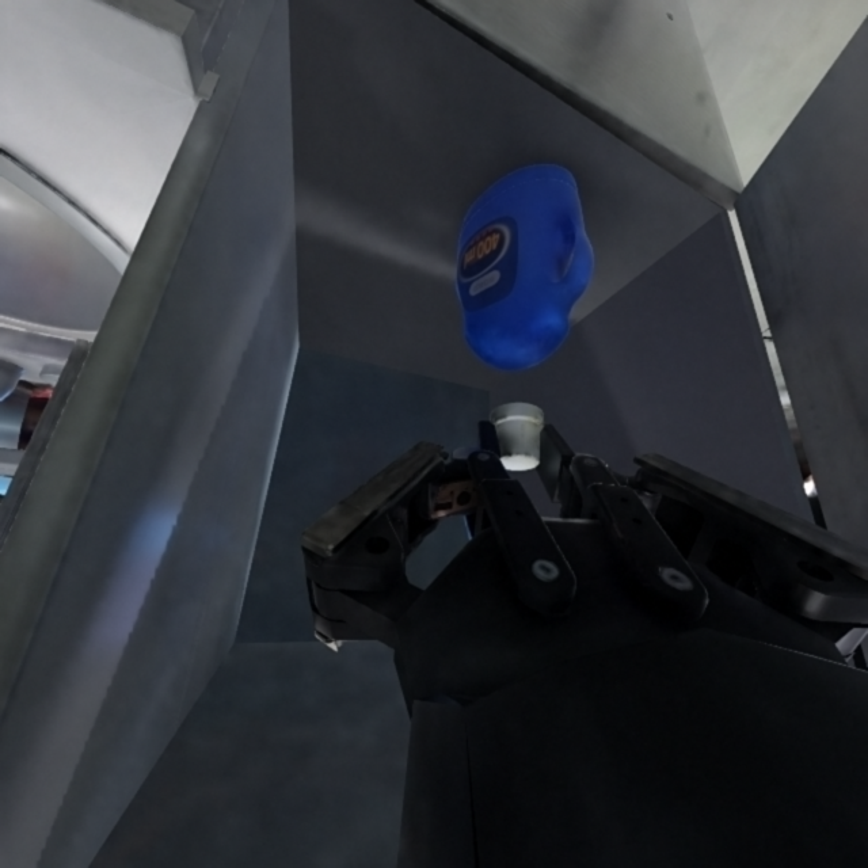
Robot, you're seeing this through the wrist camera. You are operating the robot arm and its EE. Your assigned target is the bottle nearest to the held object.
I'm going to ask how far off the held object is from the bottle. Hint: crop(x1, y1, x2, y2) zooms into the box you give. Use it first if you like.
crop(410, 330, 580, 500)
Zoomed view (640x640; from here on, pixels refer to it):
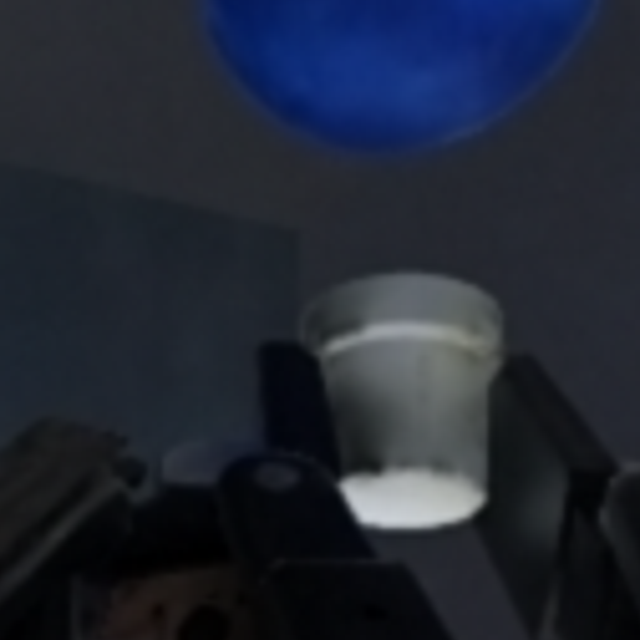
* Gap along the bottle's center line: 28.3 mm
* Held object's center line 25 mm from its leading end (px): (403, 503)
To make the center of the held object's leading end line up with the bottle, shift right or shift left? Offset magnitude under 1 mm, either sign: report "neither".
Right
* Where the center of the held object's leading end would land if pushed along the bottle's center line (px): (394, 129)
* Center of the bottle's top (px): (411, 129)
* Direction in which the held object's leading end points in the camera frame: [0.08, -0.90, 0.43]
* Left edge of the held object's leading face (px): (299, 326)
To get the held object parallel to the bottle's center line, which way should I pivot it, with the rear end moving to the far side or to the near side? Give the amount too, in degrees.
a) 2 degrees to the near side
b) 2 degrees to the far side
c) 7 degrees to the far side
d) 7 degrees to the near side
c
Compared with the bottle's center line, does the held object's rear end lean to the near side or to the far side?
Near side
